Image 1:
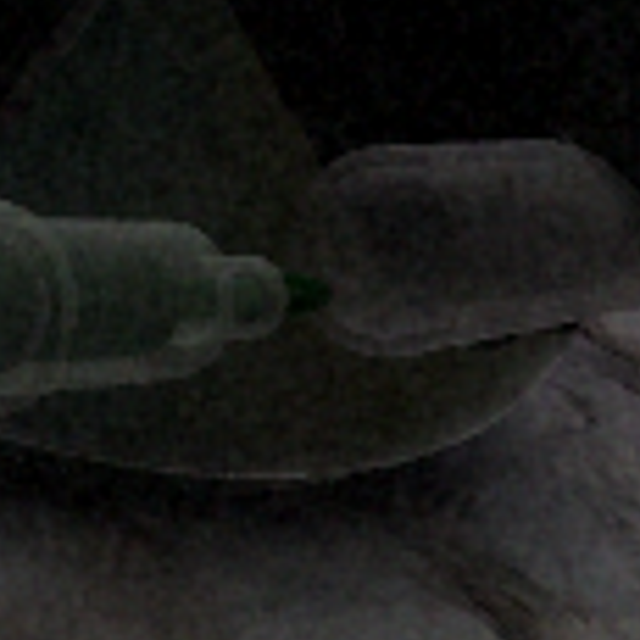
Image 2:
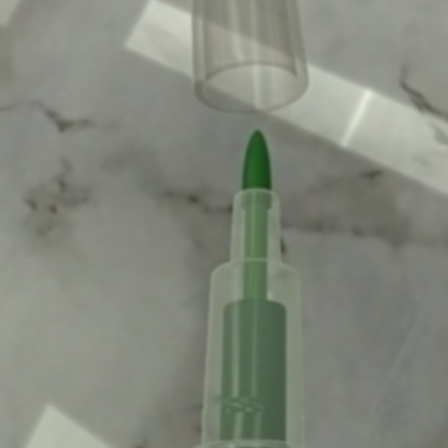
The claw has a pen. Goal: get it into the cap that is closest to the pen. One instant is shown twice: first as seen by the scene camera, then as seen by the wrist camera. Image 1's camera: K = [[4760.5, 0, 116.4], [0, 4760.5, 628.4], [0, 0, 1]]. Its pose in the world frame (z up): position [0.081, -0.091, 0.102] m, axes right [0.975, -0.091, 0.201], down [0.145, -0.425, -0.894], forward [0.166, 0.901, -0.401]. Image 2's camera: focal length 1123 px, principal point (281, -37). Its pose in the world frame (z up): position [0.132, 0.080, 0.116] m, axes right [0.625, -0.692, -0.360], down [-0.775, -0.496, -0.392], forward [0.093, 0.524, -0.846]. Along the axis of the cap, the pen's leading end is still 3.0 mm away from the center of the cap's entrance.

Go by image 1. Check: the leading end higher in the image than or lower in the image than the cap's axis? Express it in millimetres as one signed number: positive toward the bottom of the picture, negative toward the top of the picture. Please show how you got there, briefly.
Leading end at (329, 294), cap at (381, 252)
Gap along the axis ≈ 3.0 mm
Pushed straight in, it lands at (359, 289)
Its miss has a component of 34.2 px toward the bottom of the picture
Scale that way ≈ 20.12 px/mm
Offset = 34.2 / 20.12 = 1.7 mm
=> 1.7

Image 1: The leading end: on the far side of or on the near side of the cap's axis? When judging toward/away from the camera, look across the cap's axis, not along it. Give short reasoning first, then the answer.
Image 1: leading end at (329, 294), cap at (381, 252)
Image 2: leading end at (257, 129), cap at (251, 88)
Let g be the gap along the axis, d the offset away from image 1's camera, and s the offset downward in image 1
s ≈ 1.7 mm
In image 1 it looks 2.8 mm out along the axis: 0.49 g + 0.87 d - 0.01 s = 2.8
In image 2 it looks 3.7 mm out along the axis: 0.89 g + 0.35 d + 0.31 s = 3.7
Solving: g = 2.9 mm, d = 1.6 mm
=> Far side

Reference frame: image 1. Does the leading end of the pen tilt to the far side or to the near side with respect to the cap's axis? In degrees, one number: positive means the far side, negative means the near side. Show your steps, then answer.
Leading end at (329, 294)
20 mm back along its center line: (85, 303)
If it were straight, that would be at (114, 324)
The difference has a component of 26.4 px to the far side
At about 18.35 px/mm, that's 26.4 / 18.35 = 1.4 mm
Its rear end leans asin(1.4 / 20) = 4° that way, so its leading end points to the near side
=> -4

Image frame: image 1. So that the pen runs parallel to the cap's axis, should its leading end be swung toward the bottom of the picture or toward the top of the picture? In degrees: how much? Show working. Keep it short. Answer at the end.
Leading end at (329, 294)
20 mm back along its center line: (85, 303)
If it were straight, that would be at (114, 324)
The difference has a component of 24.4 px toward the top of the picture
At about 21.81 px/mm, that's 24.4 / 21.81 = 1.1 mm
Its rear end leans asin(1.1 / 20) = 3° that way, so its leading end points toward the bottom of the picture
=> Up, 3°
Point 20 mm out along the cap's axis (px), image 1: (171, 279)
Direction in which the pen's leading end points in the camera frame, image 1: [0.60, -0.08, 0.80]
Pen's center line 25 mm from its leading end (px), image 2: (253, 424)
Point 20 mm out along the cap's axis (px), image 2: (269, 310)
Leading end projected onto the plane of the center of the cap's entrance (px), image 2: (255, 99)
